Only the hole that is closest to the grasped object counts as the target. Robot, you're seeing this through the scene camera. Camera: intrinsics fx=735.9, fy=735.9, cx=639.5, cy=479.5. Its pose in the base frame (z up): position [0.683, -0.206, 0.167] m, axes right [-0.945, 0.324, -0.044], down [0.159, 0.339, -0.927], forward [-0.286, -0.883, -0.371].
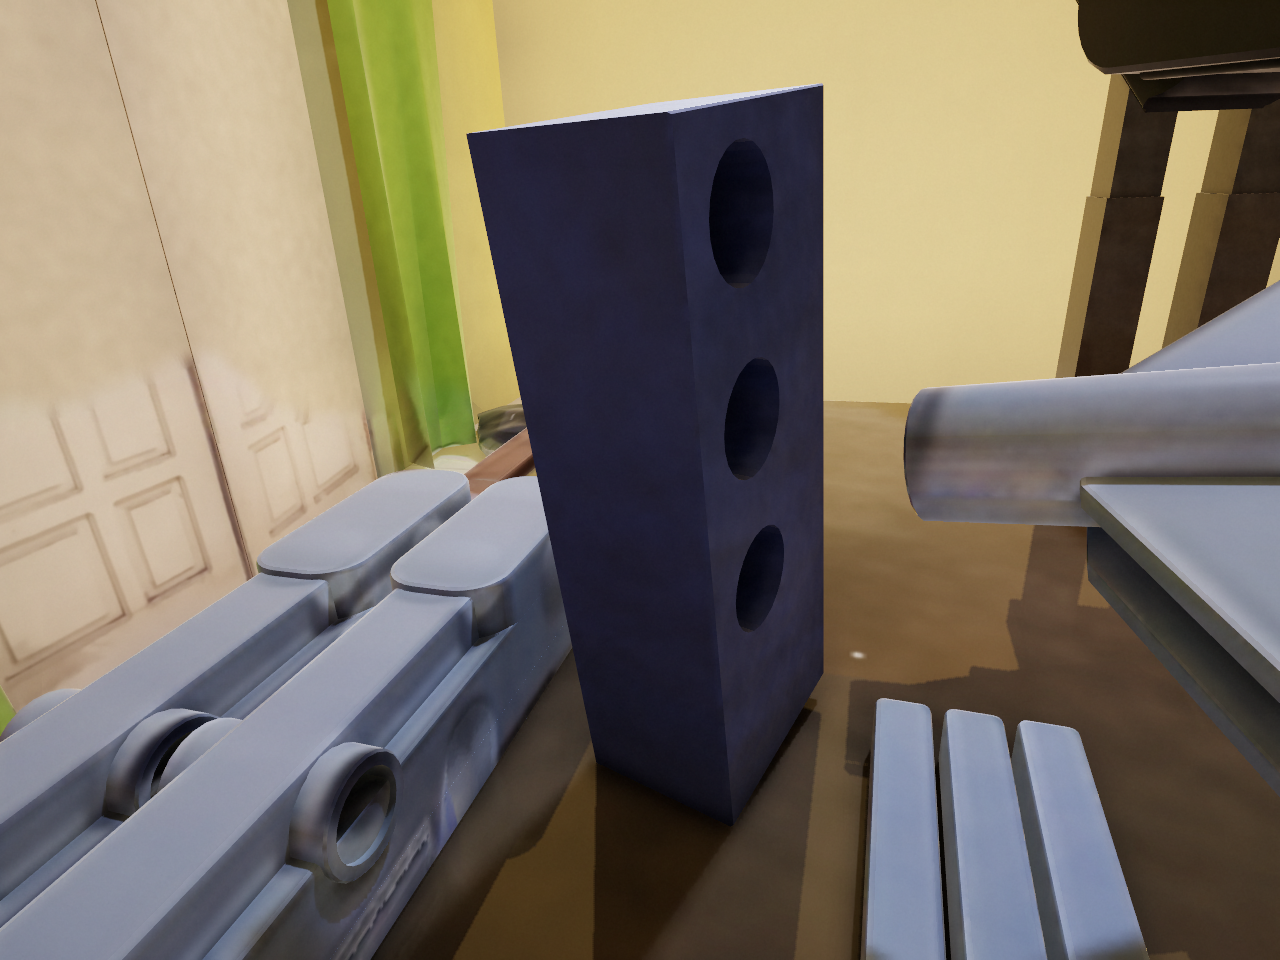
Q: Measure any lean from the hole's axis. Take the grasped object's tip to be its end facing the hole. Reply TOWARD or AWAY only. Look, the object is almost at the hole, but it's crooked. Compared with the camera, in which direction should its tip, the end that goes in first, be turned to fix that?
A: TOWARD
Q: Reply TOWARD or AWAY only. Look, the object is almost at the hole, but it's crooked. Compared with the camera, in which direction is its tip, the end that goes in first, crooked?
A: AWAY
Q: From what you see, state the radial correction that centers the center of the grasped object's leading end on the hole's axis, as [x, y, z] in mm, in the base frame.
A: [0.1, 0.1, 2.0]
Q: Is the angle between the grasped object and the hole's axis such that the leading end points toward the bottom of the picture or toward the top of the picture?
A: down
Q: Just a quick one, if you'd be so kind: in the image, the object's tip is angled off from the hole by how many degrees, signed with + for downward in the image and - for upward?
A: +10.0°
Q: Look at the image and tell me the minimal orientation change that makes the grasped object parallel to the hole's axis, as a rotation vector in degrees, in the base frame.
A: [-9, -7, 1]
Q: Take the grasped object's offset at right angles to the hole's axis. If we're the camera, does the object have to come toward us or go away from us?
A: toward us
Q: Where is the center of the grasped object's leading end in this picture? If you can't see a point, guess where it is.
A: (924, 454)
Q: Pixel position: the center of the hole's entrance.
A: (753, 419)
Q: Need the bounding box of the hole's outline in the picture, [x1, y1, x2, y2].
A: [724, 356, 779, 480]
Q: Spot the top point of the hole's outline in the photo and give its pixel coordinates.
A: (763, 357)
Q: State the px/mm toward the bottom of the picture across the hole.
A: 5.1
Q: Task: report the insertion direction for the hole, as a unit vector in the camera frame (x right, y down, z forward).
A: [-0.83, -0.18, 0.53]
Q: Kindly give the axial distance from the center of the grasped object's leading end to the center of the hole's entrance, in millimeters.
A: 32.4 mm
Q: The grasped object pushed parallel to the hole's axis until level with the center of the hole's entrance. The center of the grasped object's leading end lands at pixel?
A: (753, 428)
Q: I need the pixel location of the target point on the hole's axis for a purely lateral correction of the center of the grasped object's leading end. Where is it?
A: (925, 444)
